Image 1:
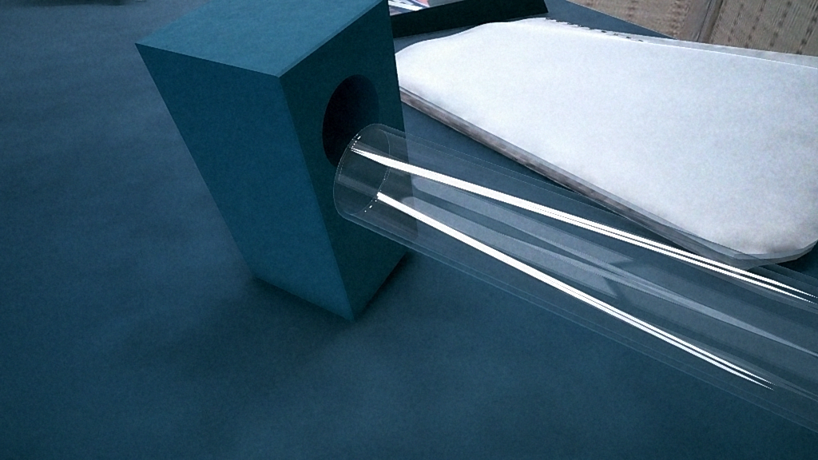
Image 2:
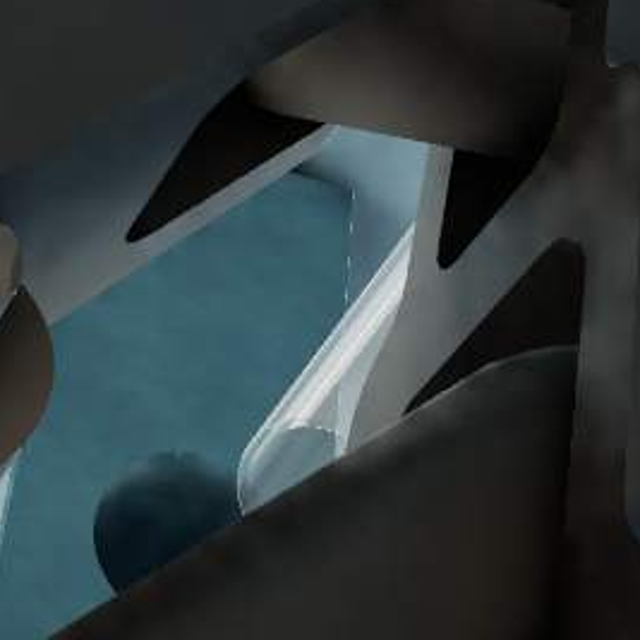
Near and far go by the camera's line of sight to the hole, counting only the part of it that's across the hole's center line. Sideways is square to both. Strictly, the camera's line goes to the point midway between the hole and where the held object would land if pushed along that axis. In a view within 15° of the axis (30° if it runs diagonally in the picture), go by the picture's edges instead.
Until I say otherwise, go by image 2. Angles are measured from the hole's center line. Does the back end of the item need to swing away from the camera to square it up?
No
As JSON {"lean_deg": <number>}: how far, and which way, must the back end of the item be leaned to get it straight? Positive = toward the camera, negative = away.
{"lean_deg": 4.7}
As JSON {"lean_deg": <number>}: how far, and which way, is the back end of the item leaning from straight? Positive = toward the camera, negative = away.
{"lean_deg": -4.7}
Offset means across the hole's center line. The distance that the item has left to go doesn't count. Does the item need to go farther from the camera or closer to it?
Closer to the camera, by 7.0 mm.
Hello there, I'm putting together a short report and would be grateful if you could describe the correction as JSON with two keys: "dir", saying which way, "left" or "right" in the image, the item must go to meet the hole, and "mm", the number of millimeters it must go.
{"dir": "left", "mm": 8.5}
